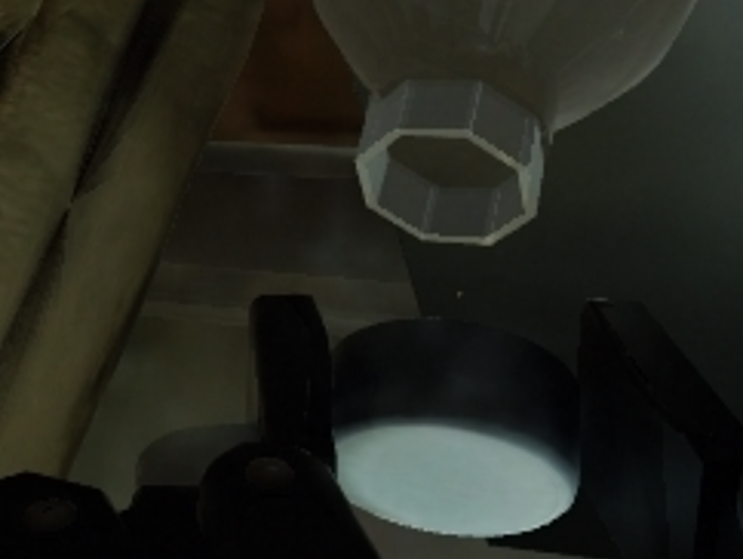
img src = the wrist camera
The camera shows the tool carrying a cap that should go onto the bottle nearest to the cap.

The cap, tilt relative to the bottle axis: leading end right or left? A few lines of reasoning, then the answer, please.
Leading end at [451, 382]
10 mm back along its center line: [443, 459]
If it were straight, that would be at [438, 456]
The difference has a component of 5.6 px right
At about 8.92 px/mm, that's 5.6 / 8.92 = 0.6 mm
Its rear end leans asin(0.6 / 10) = 3° that way, so its leading end points left
=> Left
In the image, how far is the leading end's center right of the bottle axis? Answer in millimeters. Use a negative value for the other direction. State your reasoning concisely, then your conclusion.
Leading end at [451, 382], bottle at [444, 188]
Gap along the axis ≈ 27.6 mm
Pushed straight on, it lands at [483, 205]
Its miss has a component of 41.6 px right
Scale that way ≈ 7.69 px/mm
Offset = 41.6 / 7.69 = 5.4 mm
=> 5.4
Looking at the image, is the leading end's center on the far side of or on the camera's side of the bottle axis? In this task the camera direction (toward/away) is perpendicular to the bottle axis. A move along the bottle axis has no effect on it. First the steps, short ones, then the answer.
Leading end at [451, 382], bottle at [444, 188]
Gap along the axis ≈ 27.6 mm
Pushed straight on, it lands at [483, 205]
Its miss has a component of 8.8 px away from the camera
Scale that way ≈ 4.76 px/mm
Offset = 8.8 / 4.76 = 1.8 mm
=> Far side
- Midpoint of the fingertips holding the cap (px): [444, 372]
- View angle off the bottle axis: 51°
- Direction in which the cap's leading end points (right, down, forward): [0.21, -0.74, 0.64]
